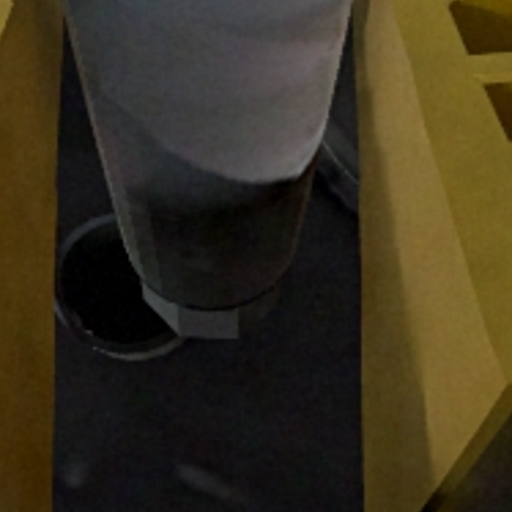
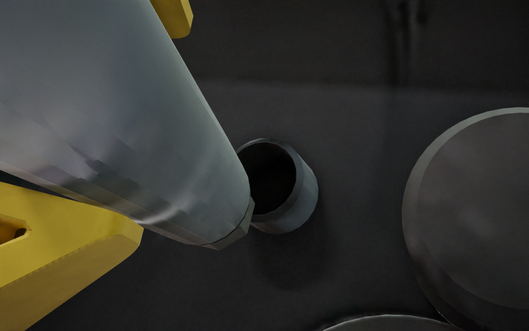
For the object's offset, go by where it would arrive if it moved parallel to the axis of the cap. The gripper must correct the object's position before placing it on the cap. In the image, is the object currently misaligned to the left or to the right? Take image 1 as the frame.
To the right
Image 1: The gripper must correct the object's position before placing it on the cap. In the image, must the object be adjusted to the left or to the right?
To the left
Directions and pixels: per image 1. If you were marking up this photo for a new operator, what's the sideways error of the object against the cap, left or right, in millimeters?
Right, 15 mm
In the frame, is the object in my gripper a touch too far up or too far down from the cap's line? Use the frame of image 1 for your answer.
down
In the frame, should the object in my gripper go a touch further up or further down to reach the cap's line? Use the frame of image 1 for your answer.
up
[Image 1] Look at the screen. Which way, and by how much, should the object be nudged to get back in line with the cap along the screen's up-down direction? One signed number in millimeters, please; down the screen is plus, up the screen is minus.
-2 mm
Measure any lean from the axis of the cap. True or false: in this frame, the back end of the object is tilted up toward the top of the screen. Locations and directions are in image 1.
True
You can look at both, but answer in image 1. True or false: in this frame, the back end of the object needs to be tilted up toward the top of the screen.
False
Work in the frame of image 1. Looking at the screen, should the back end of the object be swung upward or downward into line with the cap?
downward
